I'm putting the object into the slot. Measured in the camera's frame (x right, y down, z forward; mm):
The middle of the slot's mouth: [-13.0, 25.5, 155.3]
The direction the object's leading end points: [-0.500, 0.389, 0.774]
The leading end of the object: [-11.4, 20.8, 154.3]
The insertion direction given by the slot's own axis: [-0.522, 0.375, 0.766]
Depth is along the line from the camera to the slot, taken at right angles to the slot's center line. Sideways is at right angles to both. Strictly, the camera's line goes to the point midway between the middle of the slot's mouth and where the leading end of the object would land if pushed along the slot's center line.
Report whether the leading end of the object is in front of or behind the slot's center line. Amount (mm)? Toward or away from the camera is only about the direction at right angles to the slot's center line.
Behind, 2.0 mm
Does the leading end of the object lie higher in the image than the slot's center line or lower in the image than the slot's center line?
Higher
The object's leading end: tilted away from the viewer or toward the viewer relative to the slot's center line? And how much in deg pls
Away, 1°
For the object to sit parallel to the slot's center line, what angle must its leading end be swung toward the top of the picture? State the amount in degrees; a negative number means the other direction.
1
